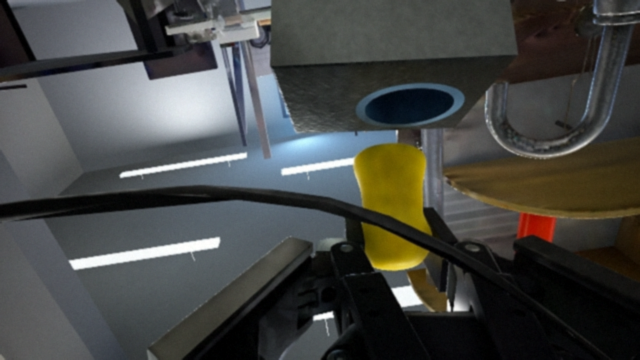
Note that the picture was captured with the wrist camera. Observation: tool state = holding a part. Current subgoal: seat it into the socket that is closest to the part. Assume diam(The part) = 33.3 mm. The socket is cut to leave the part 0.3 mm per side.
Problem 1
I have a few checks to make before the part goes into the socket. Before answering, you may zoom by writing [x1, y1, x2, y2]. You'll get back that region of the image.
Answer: [180, 0, 510, 330]
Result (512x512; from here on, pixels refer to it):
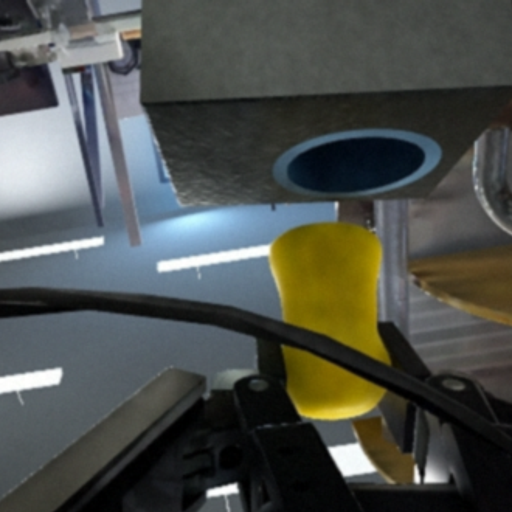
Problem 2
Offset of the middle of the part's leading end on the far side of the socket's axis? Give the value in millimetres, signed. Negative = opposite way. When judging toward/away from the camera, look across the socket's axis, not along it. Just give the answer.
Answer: 29.2
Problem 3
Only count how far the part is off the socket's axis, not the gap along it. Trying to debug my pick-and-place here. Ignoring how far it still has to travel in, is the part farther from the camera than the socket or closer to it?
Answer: Farther
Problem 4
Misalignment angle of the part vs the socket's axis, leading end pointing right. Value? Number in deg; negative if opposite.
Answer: -1
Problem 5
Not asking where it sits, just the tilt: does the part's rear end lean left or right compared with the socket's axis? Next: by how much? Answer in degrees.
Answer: Right, 1°
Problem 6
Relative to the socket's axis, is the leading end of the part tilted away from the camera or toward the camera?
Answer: Away
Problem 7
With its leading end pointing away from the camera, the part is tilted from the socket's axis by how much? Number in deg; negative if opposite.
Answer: 9
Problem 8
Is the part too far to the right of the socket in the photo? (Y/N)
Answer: N
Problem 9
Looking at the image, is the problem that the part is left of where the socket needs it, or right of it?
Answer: It's left of it.
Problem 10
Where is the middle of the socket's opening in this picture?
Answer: (353, 167)
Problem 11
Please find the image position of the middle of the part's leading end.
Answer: (322, 244)
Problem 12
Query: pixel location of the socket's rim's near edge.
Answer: (353, 137)
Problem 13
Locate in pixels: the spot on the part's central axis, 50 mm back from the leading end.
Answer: (334, 411)
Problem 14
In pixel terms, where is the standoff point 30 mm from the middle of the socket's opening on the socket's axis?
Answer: (361, 283)
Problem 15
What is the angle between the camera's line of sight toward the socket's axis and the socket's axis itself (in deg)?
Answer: 67°
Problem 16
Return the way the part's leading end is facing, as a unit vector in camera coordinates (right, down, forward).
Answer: [0.01, -0.93, 0.37]
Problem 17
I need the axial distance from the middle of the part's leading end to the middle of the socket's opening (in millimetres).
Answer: 11.4 mm
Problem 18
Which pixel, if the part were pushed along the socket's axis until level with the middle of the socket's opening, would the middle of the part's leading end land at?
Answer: (320, 209)
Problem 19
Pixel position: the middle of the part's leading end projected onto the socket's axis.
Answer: (356, 210)
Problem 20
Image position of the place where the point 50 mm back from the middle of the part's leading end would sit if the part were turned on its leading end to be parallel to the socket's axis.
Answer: (332, 413)
